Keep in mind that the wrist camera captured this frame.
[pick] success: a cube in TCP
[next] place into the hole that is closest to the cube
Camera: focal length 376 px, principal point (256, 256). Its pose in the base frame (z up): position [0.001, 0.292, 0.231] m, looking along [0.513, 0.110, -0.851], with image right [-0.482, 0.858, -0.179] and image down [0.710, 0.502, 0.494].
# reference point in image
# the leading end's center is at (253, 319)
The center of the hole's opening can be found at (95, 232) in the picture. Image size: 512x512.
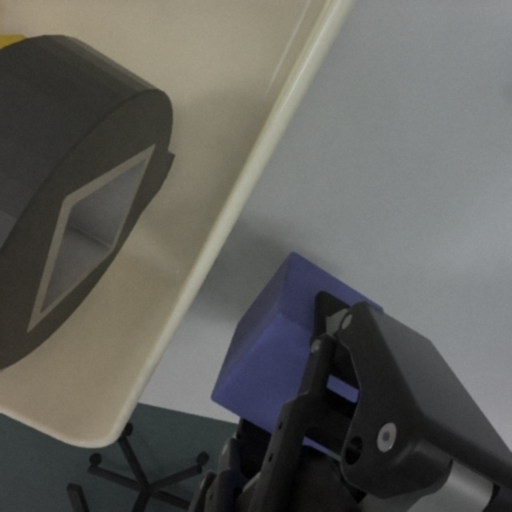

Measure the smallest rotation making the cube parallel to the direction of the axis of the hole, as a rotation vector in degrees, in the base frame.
[-2, 0, 1]

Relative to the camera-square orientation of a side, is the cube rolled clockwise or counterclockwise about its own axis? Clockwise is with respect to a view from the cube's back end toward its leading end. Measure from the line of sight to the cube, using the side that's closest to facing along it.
counterclockwise

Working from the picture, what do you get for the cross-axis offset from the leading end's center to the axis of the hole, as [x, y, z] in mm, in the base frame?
[-1.2, 0.0, 2.2]

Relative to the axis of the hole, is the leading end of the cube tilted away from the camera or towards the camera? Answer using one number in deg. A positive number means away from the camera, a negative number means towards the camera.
+1

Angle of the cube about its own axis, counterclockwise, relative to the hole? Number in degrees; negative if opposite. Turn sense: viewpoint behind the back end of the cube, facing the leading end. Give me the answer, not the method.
-4

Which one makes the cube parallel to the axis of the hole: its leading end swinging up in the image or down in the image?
down

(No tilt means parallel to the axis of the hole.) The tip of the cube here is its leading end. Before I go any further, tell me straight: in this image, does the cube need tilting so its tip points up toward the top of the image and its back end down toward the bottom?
No

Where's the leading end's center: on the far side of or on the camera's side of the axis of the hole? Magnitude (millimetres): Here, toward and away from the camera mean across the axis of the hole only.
far side, 2.5 mm
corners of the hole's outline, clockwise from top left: (71, 205), (146, 158), (110, 248), (39, 315)
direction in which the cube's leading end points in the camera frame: [-0.84, -0.53, -0.09]
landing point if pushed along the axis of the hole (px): (97, 231)
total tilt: 2°
